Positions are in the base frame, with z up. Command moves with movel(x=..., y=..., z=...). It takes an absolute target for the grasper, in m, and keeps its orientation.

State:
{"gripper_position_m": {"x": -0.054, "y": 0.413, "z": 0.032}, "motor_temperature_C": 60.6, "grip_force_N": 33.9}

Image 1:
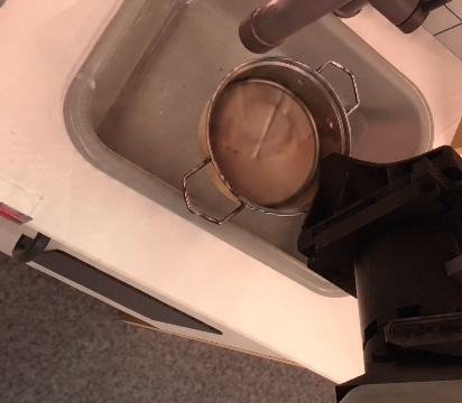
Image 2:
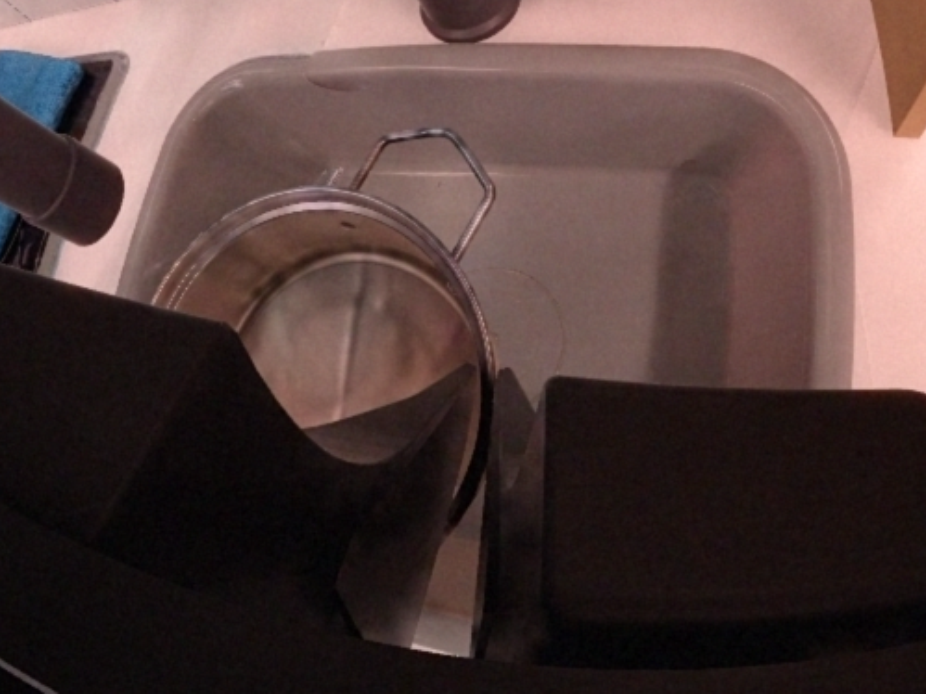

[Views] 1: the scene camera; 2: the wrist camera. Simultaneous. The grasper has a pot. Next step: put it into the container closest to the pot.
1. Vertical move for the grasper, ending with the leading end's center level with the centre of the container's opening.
movel(x=-0.054, y=0.413, z=0.024)
